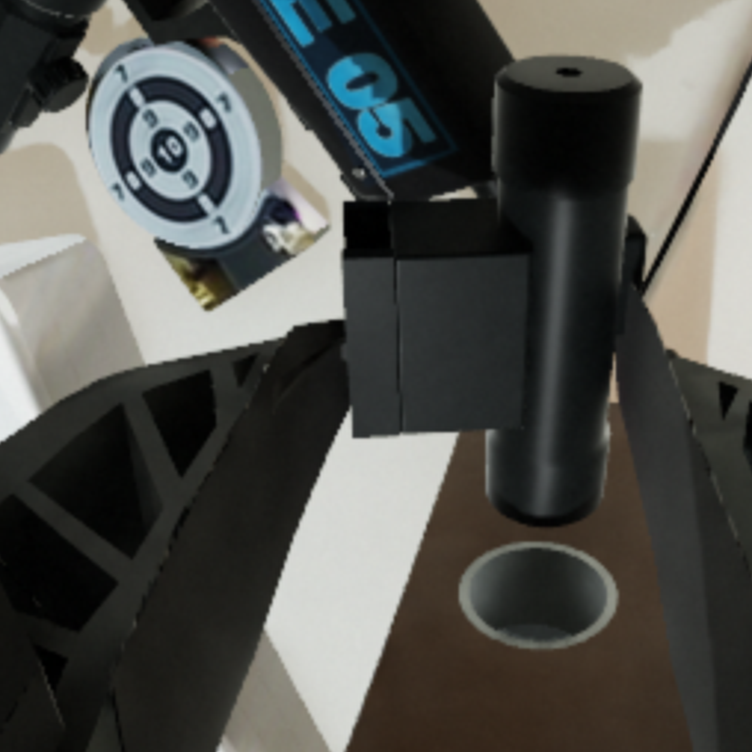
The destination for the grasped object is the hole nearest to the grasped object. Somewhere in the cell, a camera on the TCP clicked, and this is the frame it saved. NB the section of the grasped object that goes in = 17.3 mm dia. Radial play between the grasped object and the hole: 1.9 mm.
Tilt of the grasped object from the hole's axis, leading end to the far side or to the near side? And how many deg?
4 degrees to the far side
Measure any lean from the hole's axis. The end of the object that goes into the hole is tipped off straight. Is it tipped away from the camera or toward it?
away
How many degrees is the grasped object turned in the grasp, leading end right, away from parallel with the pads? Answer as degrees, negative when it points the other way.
1
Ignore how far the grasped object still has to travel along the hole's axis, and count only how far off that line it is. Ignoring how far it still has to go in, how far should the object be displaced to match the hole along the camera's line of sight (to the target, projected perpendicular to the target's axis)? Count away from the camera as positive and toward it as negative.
-4.3 mm
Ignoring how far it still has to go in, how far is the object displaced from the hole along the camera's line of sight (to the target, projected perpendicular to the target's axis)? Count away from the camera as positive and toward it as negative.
+4.3 mm
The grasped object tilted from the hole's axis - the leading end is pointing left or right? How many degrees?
0 degrees
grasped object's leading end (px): [544, 492]
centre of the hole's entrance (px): [538, 592]
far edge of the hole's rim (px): [542, 548]
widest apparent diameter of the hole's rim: 138 px
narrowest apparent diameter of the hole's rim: 93 px
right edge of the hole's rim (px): [607, 596]
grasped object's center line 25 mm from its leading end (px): [553, 354]
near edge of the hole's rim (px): [534, 641]
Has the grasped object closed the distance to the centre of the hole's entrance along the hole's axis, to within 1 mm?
no
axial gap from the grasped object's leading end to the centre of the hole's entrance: 17.1 mm
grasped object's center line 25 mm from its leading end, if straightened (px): [554, 347]
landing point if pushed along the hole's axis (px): [537, 573]
